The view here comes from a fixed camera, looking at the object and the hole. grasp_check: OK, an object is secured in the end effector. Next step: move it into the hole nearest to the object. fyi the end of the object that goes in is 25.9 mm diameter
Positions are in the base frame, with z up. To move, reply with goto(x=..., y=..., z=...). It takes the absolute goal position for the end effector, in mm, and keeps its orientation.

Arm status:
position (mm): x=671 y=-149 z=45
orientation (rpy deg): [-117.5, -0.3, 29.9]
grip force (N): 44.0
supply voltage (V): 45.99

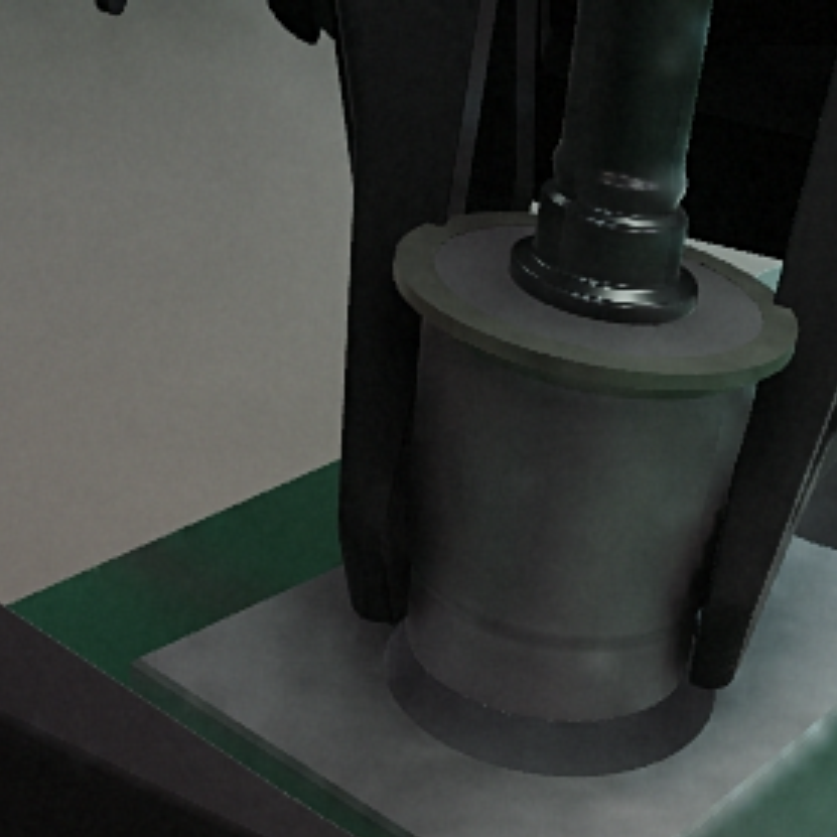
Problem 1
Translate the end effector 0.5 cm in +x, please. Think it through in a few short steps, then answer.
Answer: Now at x=671 y=-149 z=45
Move by x=5 y=0 z=0
x: 671 + 5 = 676
y: -149 + 0 = -149
z: 45 + 0 = 45
=> goto(x=676, y=-149, z=45)
